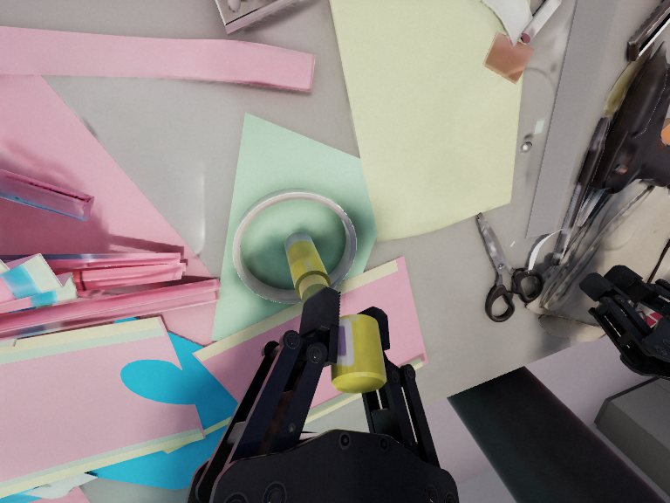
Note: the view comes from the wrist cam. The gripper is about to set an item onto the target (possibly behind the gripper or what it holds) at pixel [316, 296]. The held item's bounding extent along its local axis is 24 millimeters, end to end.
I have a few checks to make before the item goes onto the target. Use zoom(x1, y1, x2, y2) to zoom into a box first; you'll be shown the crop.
zoom(220, 200, 450, 430)
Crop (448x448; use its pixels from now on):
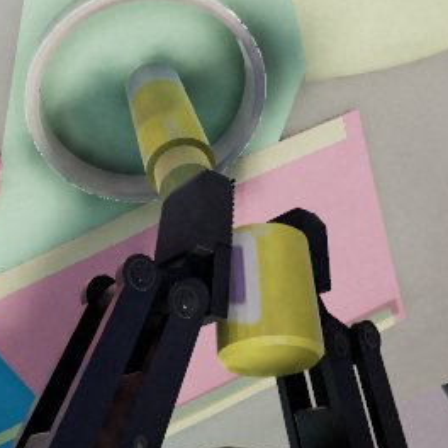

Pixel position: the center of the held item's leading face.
(260, 247)

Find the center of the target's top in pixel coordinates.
(188, 188)

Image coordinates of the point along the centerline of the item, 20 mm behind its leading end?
(269, 340)

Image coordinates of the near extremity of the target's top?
(178, 165)

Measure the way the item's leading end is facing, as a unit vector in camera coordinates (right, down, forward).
[-0.04, -0.73, 0.68]

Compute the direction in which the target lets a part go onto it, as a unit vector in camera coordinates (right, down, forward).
[-0.26, -0.45, 0.85]

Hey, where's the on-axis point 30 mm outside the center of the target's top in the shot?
(214, 264)

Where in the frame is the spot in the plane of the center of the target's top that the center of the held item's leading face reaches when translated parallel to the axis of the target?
(220, 160)

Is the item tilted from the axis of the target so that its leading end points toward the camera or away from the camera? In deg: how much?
Toward, 15°

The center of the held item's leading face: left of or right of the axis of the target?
Right

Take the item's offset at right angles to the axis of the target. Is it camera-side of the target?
Yes.

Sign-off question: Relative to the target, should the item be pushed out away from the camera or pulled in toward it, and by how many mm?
Out away from the camera, 5 mm

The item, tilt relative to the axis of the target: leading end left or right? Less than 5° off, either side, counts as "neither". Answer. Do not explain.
Right

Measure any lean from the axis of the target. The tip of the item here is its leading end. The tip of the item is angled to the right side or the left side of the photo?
It is angled to the right side.
